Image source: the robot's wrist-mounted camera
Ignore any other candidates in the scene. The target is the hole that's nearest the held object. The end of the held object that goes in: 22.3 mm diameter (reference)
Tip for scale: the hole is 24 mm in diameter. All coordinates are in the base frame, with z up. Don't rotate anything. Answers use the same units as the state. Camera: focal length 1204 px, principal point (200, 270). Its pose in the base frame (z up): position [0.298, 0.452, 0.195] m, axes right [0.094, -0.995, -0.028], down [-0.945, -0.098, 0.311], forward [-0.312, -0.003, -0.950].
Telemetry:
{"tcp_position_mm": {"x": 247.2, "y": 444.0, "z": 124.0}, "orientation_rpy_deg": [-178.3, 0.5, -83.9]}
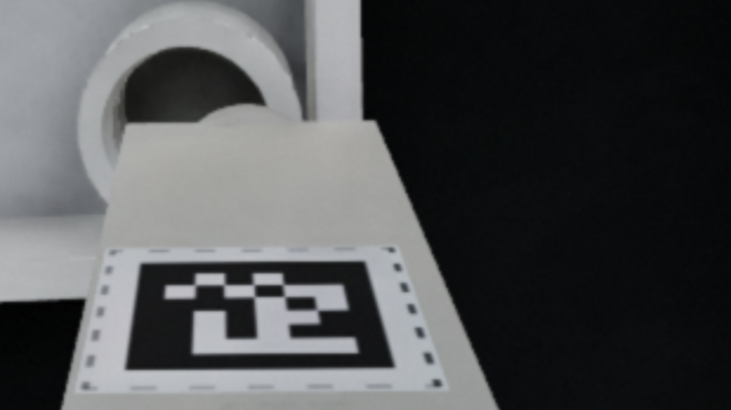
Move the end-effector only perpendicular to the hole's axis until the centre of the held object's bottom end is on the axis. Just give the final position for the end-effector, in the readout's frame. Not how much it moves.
{"x": 251.5, "y": 453.0, "z": 124.0}
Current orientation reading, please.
[-178.3, 0.5, -83.9]
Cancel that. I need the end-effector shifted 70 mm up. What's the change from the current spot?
{"x": 0.0, "y": 0.0, "z": 70.0}
